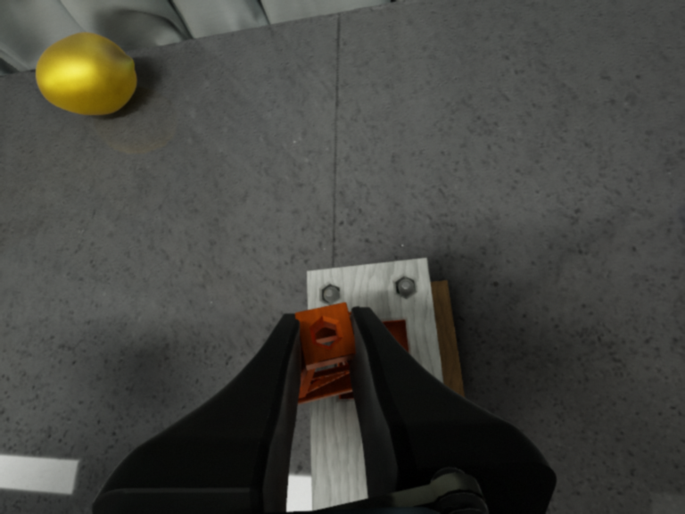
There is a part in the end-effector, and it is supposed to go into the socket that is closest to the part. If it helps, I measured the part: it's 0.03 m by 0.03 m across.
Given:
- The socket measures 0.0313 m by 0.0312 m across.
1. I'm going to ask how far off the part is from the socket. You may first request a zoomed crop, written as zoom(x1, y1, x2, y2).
zoom(150, 210, 450, 510)
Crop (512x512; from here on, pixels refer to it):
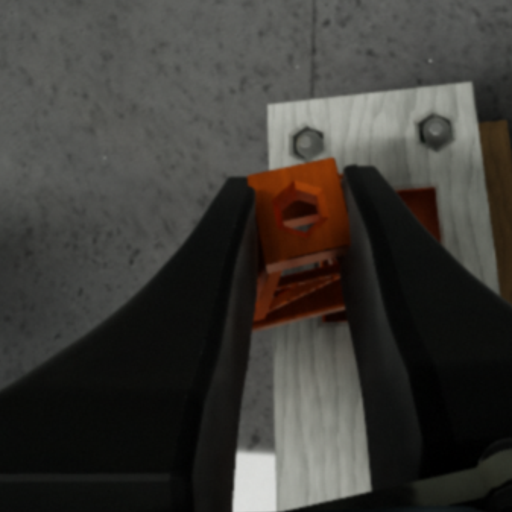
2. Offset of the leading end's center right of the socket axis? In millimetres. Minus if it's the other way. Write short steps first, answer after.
Leading end at (299, 253), socket at (378, 253)
Gap along the axis ≈ 8.4 mm
Pushed straight in, it lands at (307, 255)
Its miss has a component of 71.4 px left
Scale that way ≈ 3.91 px/mm
Offset = 71.4 / 3.91 = 18.3 mm
=> -18.3
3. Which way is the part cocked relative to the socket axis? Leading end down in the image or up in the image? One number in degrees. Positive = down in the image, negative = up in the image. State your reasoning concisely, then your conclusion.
Leading end at (299, 253)
30 mm back along its center line: (300, 223)
If it were straight, that would be at (261, 246)
The difference has a component of 23.3 px up in the image
At about 5.18 px/mm, that's 23.3 / 5.18 = 4.5 mm
Its rear end leans asin(4.5 / 30) = 9° that way, so its leading end points down in the image
=> 9
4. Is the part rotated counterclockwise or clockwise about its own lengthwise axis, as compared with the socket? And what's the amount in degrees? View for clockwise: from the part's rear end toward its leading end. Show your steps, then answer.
Across its leading end, its midline runs from (237, 268) to (359, 239)
Matched to the socket, that would run from (236, 255) to (360, 251)
So it's rolled about 11° counterclockwise
=> counterclockwise, 11 degrees
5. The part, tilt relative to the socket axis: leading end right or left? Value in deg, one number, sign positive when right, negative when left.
-14
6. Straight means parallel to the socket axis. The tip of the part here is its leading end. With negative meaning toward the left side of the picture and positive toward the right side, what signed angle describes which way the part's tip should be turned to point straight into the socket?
+14°
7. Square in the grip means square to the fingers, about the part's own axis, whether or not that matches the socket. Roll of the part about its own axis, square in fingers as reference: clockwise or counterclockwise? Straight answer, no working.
counterclockwise
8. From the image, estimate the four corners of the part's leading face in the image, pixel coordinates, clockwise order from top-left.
(227, 207), (344, 182), (375, 302), (249, 333)
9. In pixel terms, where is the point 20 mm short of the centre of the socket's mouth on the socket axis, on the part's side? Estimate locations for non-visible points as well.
(366, 249)
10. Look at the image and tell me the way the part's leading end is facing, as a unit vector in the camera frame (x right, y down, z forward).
[-0.05, 0.45, 0.89]
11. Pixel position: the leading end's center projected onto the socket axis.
(374, 251)
